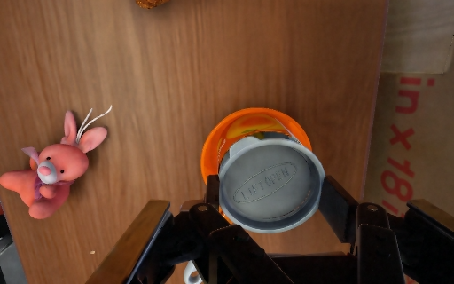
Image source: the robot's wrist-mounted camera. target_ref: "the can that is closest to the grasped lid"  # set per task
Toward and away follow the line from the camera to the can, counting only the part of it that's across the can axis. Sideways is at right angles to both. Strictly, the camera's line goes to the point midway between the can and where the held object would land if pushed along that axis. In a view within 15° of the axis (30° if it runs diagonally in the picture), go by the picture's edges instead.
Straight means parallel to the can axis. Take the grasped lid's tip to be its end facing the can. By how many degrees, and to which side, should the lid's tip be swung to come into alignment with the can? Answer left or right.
3 degrees, left
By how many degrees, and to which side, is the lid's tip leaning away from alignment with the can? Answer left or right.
3 degrees, right
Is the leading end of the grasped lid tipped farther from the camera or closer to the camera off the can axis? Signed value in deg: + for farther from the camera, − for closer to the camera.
-4
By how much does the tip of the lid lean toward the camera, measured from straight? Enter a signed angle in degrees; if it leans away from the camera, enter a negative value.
4°
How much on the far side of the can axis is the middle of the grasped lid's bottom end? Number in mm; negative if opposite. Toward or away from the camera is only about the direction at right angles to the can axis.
-0.4
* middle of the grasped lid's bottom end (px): (268, 182)
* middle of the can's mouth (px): (264, 175)
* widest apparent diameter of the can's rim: 92 px
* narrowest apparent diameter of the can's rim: 82 px
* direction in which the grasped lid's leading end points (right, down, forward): [-0.03, -0.38, 0.92]
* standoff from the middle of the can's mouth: 12.2 mm
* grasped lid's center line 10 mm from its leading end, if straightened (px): (271, 189)
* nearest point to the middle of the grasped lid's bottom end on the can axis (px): (268, 183)
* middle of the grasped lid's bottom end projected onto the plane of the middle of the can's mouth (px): (264, 174)
